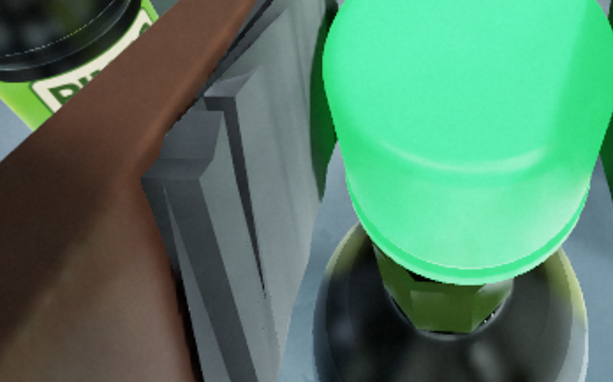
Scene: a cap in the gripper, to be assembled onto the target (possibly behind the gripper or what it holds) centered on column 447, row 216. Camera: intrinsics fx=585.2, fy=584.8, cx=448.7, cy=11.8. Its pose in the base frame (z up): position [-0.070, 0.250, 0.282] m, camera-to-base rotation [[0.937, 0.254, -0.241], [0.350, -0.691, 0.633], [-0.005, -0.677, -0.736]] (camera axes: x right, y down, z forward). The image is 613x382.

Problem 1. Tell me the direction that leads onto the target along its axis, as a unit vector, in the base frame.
[0.00, 0.00, -1.00]

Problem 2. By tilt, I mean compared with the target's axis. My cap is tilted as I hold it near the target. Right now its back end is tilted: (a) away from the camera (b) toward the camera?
b

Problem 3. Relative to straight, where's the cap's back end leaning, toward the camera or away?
It's leaning toward the camera.

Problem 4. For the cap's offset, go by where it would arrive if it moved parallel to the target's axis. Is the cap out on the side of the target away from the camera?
No

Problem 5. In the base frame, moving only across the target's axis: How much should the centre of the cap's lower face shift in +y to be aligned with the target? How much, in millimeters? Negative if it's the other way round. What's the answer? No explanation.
+2.1

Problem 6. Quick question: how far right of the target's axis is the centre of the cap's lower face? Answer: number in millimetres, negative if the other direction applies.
+2.8
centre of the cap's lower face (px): (467, 159)
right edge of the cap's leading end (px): (586, 160)
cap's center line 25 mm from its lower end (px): (471, 38)
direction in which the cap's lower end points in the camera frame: [0.01, 0.65, 0.76]
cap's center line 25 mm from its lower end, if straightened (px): (471, 31)
